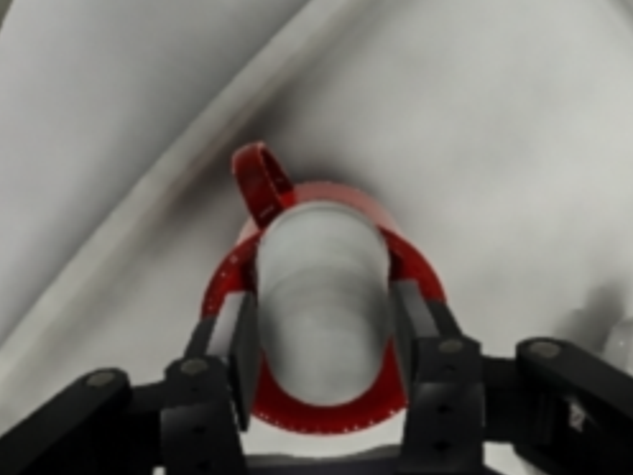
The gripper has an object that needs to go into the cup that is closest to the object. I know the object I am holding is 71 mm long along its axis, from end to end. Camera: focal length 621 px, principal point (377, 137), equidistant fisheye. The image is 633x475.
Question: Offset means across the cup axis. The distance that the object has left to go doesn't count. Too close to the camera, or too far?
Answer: Too close.

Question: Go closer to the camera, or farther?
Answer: Farther.

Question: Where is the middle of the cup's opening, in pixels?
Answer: (326, 337)

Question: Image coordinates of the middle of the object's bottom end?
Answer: (322, 263)

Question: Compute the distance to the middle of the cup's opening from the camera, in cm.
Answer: 22.9 cm

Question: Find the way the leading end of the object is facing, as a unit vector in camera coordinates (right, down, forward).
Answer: [-0.09, -0.15, 0.98]

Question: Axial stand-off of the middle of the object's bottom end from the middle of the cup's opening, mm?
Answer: 1.8 mm

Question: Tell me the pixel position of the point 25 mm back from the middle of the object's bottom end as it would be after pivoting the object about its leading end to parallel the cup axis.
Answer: (324, 290)

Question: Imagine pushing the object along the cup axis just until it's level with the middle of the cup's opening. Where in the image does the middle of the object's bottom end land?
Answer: (322, 261)
